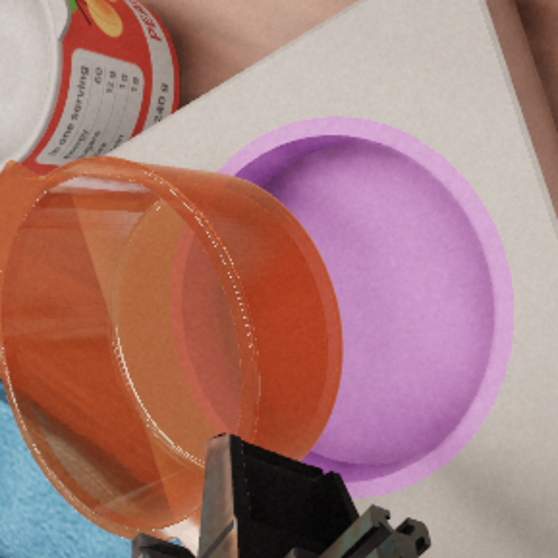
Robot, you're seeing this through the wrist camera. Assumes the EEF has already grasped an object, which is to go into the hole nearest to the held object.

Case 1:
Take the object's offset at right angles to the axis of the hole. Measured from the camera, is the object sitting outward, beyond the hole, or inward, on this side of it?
Outward
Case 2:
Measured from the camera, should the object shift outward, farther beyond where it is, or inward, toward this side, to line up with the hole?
Inward
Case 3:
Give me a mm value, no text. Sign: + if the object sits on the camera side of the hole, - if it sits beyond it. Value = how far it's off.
-28
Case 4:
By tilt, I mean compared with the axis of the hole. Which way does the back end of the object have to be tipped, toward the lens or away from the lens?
Toward the lens
